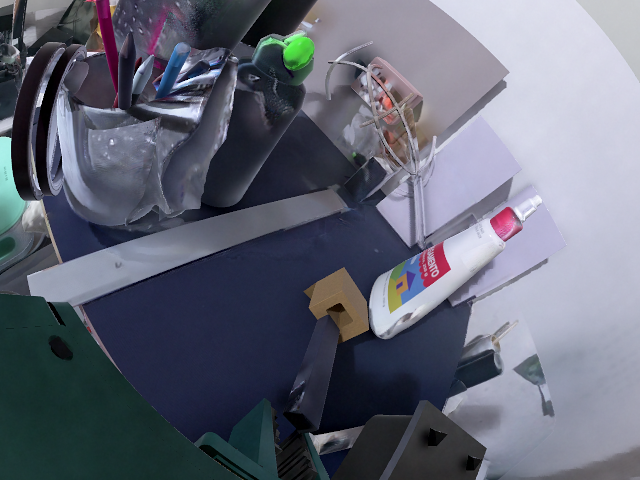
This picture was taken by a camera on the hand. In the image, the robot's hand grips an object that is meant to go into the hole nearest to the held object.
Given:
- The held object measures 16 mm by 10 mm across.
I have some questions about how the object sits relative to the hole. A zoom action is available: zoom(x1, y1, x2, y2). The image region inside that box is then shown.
zoom(260, 280, 380, 400)
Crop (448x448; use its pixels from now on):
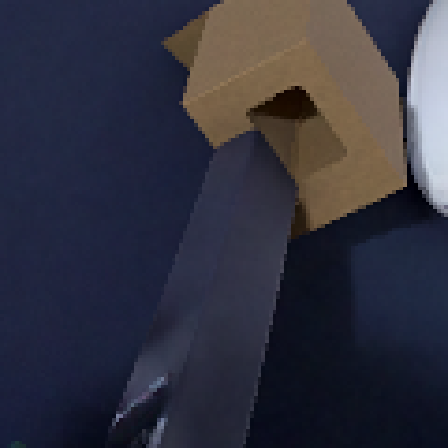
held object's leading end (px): (258, 166)
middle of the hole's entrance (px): (297, 133)
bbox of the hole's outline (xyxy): [243, 82, 350, 182]
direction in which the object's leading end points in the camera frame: [0.17, -0.22, 0.96]
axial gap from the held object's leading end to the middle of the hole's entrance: 1.7 mm
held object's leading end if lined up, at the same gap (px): (297, 138)
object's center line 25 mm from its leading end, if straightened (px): (245, 246)
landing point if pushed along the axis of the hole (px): (258, 162)
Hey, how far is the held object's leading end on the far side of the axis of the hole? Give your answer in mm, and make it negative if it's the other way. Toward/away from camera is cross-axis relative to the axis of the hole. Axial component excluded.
+7.5
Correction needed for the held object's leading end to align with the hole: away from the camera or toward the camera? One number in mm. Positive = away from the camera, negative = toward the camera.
-7.5
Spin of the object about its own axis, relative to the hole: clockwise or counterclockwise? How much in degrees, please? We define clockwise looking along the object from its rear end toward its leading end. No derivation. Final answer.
0°
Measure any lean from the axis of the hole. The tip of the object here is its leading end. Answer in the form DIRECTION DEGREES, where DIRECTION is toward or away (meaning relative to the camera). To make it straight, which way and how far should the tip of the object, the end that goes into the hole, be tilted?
toward 3
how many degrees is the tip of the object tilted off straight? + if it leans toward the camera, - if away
-3°
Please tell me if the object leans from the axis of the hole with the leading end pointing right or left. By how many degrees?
right, 3°
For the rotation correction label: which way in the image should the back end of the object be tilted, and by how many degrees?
Right, 3°
